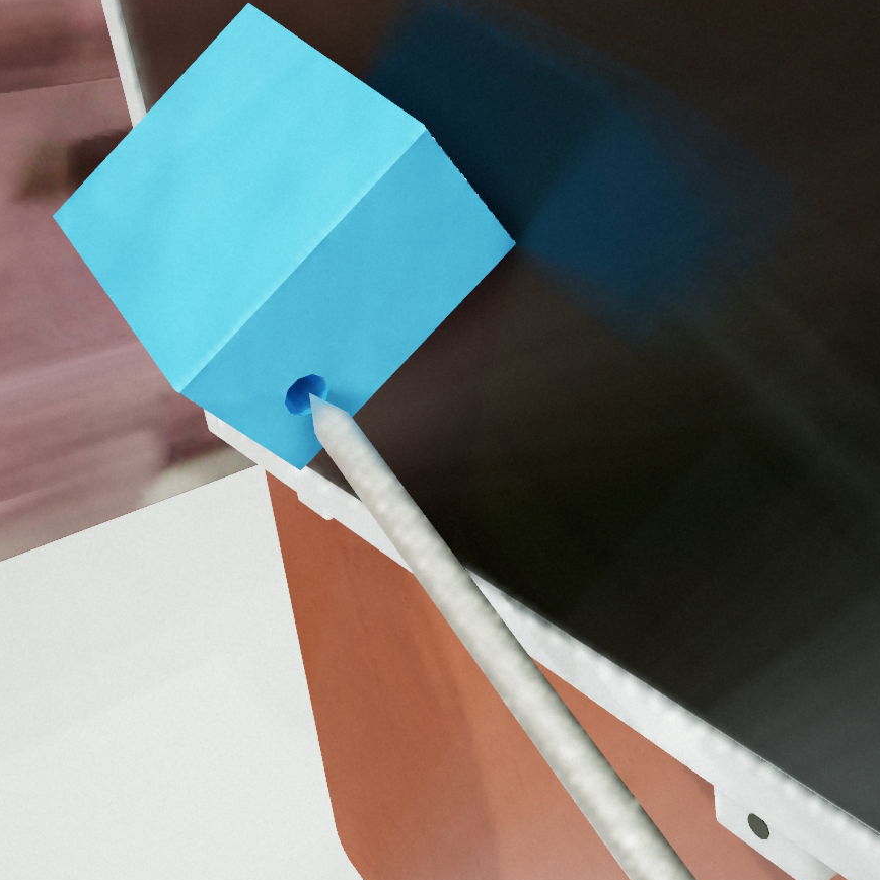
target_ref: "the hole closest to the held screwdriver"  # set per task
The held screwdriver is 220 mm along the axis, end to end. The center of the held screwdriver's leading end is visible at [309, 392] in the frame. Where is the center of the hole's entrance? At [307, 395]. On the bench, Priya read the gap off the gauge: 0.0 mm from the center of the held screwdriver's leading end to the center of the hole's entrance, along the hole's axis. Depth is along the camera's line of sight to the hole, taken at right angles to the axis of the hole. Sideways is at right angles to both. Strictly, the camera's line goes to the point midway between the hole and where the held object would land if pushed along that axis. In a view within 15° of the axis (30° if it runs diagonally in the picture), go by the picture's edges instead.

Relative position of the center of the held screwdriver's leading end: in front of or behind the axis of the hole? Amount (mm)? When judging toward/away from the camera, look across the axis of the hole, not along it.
0 mm
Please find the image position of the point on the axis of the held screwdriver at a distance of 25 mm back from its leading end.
[418, 543]
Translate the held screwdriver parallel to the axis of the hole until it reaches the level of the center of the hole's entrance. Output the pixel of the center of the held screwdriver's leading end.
[308, 392]
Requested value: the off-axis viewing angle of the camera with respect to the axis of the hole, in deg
44
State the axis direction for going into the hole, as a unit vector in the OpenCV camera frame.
[-0.54, -0.55, 0.63]
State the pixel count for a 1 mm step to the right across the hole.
8.3
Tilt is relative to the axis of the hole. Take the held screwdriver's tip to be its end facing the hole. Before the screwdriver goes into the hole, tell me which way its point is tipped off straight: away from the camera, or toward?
Toward
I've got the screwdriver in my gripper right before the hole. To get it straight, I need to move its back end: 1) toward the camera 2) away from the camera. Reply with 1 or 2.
1
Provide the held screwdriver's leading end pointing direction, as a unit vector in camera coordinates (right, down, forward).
[-0.54, -0.67, 0.50]
